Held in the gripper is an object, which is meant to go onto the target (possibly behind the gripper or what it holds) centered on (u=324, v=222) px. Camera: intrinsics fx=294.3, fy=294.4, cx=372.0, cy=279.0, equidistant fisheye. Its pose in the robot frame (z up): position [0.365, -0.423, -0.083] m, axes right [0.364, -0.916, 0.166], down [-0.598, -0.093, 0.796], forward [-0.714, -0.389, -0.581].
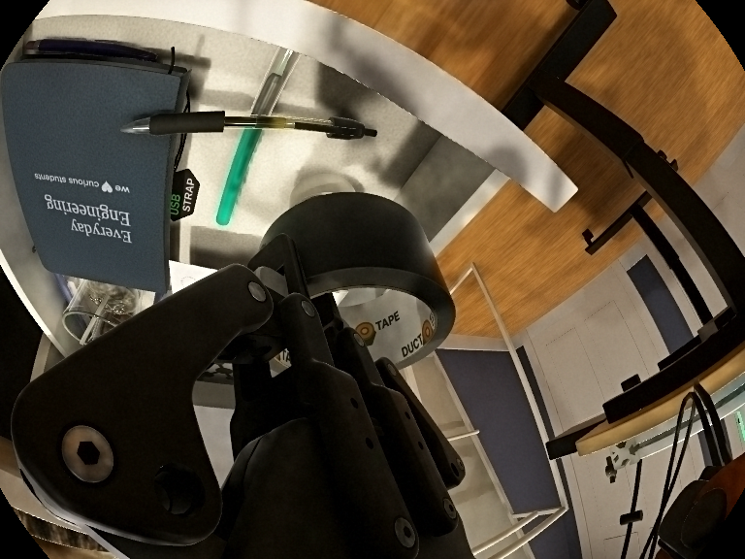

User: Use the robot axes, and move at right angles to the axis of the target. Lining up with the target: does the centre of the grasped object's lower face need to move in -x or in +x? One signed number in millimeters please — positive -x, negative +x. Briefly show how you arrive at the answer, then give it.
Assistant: Move right ≈ -8.8 mm, along [0.35, -0.94, 0.00]
Move away from the camera ≈ 2.7 mm, along [-0.94, -0.35, 0.00]
x: -8.8 × 0.35 + 2.7 × -0.94 = -5.6 mm
Answer: +5.6
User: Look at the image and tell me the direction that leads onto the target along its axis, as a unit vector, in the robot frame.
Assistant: [0.00, 0.00, -1.00]
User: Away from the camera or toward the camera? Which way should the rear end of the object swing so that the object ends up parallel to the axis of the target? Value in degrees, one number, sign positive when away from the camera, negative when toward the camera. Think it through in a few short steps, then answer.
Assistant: Leading end at [343, 265]
30 mm back along its center line: [349, 308]
If it were straight, that would be at [350, 311]
The difference has a component of 2.3 px toward the camera
At about 1.02 px/mm, that's 2.3 / 1.02 = 2.3 mm
Its rear end leans asin(2.3 / 30) = 4° that way, so its leading end points away from the camera
Answer: +4
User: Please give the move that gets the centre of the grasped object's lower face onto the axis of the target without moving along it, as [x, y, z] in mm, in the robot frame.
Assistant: [-5.6, 7.3, 0.0]
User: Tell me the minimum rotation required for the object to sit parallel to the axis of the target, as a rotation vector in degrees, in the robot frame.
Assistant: [2, -4, 0]
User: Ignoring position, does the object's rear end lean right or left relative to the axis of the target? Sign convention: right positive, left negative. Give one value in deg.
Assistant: -1
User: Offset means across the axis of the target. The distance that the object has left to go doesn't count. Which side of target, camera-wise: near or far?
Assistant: Near.
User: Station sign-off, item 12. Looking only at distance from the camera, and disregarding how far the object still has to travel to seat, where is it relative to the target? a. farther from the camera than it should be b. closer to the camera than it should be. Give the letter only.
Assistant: b
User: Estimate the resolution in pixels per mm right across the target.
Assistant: 1.5
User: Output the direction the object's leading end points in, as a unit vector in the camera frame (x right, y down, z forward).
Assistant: [-0.15, -0.75, 0.64]
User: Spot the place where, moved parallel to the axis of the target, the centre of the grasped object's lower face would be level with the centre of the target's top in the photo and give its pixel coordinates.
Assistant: [337, 217]
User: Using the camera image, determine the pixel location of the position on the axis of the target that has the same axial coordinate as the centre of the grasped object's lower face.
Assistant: [328, 270]
